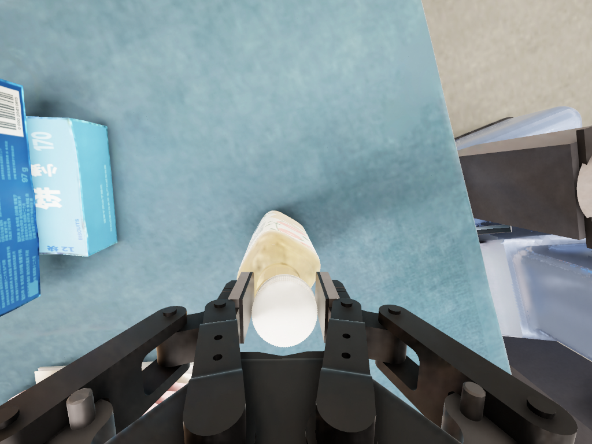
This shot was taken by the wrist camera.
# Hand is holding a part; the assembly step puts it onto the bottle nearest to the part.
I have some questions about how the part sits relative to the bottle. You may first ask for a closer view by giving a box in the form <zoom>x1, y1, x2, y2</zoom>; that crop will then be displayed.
<zoom>220, 250, 340, 370</zoom>
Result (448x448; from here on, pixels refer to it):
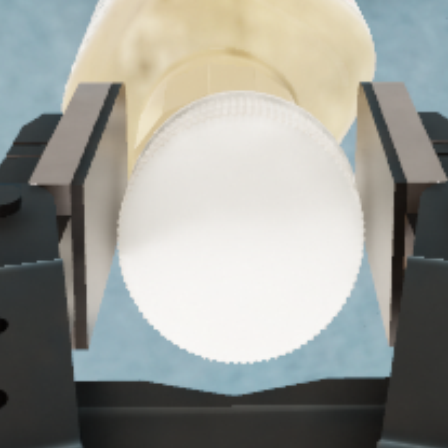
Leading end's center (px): (242, 207)
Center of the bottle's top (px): (222, 180)
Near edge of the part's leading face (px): (237, 90)
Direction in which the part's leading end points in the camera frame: [-0.04, 0.09, 1.00]
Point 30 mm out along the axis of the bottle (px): (225, 276)
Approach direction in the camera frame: [-0.07, -0.17, 0.98]
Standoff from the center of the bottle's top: 9.4 mm
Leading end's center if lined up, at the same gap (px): (223, 207)
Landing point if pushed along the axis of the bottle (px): (240, 180)
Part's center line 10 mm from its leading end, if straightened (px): (244, 238)
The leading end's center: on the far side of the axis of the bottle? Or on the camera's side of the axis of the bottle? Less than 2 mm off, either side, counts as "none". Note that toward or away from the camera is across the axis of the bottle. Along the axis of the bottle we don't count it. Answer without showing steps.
none
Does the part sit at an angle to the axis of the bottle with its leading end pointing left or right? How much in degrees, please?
1° right
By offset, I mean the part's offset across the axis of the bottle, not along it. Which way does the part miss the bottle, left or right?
right
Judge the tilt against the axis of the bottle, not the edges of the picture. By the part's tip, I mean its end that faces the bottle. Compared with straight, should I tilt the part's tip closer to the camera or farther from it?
Closer to the camera.
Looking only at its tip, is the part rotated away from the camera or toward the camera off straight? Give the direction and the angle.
Away from the camera, 15°
